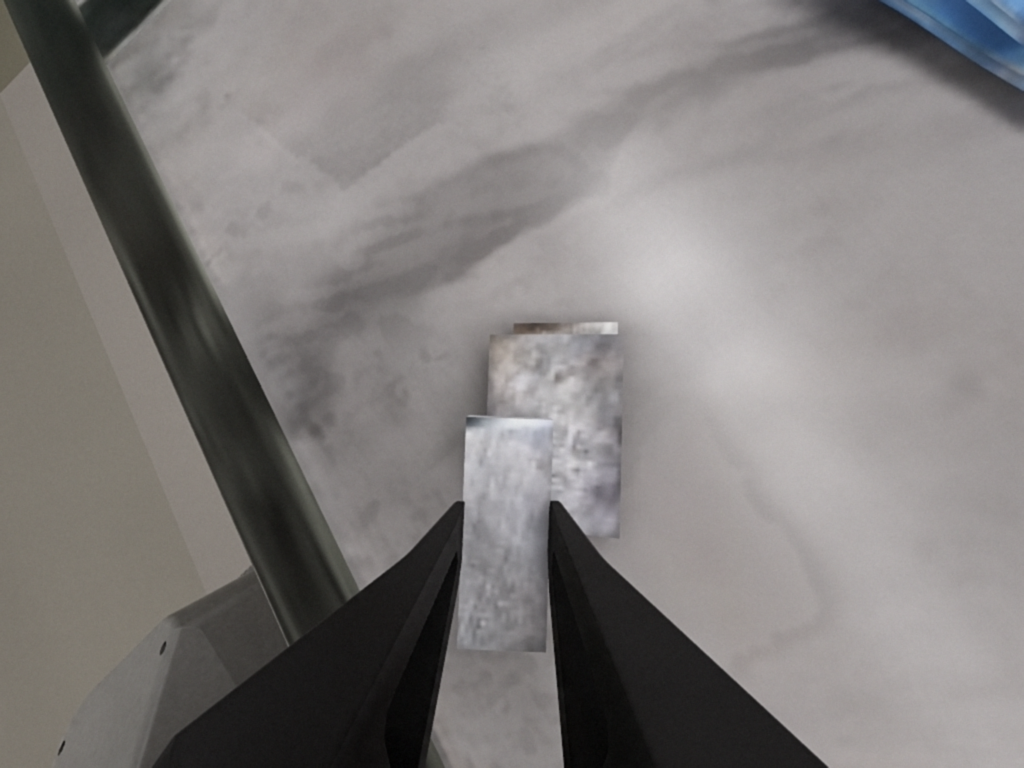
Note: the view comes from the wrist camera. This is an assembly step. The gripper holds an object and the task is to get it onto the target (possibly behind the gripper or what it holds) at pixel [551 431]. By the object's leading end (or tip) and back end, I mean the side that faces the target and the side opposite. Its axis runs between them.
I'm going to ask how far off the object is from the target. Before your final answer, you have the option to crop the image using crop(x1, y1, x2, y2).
crop(260, 228, 800, 768)
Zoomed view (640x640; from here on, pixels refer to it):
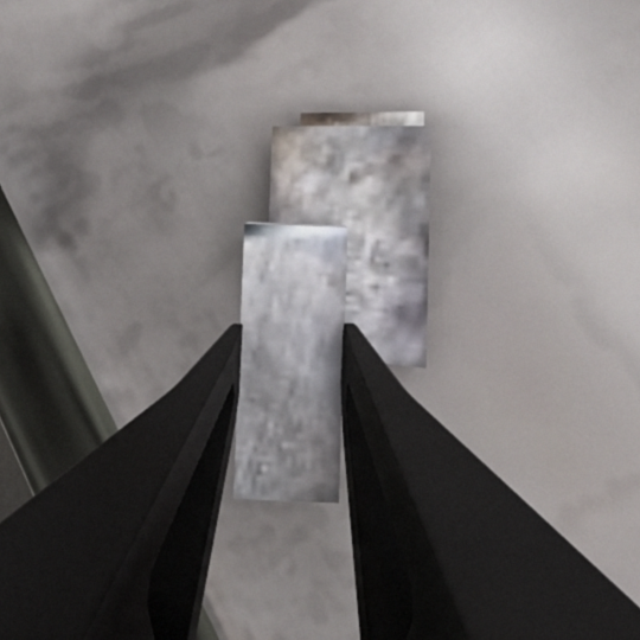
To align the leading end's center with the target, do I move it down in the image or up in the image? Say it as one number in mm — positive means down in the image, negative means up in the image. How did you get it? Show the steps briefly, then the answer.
Leading end at (291, 350), target at (345, 241)
Gap along the axis ≈ 10.7 mm
Pushed straight on, it lands at (298, 337)
Its miss has a component of 98.3 px down in the image
Scale that way ≈ 3.18 px/mm
Offset = 98.3 / 3.18 = 30.9 mm
Final answer: -30.9
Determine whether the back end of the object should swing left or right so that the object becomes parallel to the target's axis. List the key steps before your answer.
Leading end at (291, 350)
10 mm back along its center line: (291, 364)
If it were straight, that would be at (284, 364)
The difference has a component of 6.7 px right
At about 3.67 px/mm, that's 6.7 / 3.67 = 1.8 mm
Its back end leans asin(1.8 / 10) = 10° that way, so its leading end points left
Final answer: Left
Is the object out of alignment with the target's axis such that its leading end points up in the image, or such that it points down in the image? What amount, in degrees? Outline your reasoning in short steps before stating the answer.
Leading end at (291, 350)
10 mm back along its center line: (291, 364)
If it were straight, that would be at (284, 364)
The difference has a component of 0.4 px down in the image
At about 3.81 px/mm, that's 0.4 / 3.81 = 0.1 mm
Its back end leans asin(0.1 / 10) = 1° that way, so its leading end points up in the image
Final answer: Up, 1°
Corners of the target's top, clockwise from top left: (271, 125), (432, 124), (427, 369), (263, 351)
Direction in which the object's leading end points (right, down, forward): [0.01, 0.03, 1.00]
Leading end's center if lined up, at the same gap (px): (342, 245)
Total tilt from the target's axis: 11°
